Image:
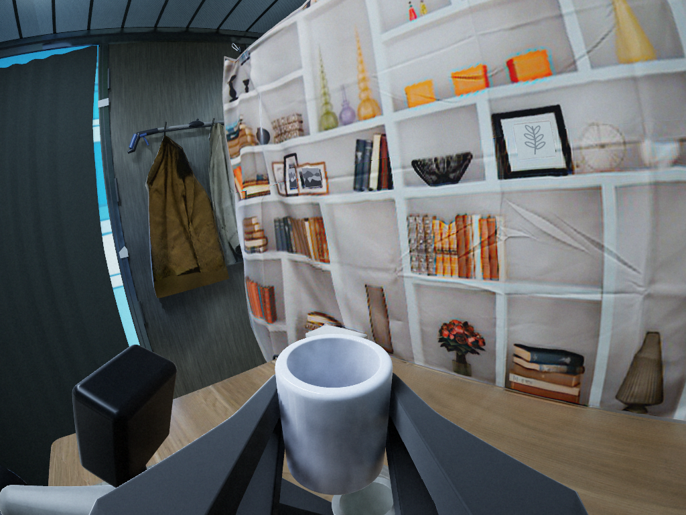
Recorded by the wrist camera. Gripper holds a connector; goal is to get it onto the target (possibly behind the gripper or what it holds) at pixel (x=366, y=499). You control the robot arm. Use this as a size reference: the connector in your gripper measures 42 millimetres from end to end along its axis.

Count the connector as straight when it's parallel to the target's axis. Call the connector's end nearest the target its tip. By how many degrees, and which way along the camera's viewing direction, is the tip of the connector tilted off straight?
7° away from the camera
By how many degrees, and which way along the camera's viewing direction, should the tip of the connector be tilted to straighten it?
7° toward the camera
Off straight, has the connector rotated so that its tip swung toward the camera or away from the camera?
Away from the camera
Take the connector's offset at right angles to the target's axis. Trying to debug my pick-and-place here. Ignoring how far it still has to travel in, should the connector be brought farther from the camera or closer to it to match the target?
Closer
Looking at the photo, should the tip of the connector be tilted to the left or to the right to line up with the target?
To the right.
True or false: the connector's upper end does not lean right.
false
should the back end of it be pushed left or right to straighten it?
left
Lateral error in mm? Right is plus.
-8 mm
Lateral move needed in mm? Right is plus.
8 mm
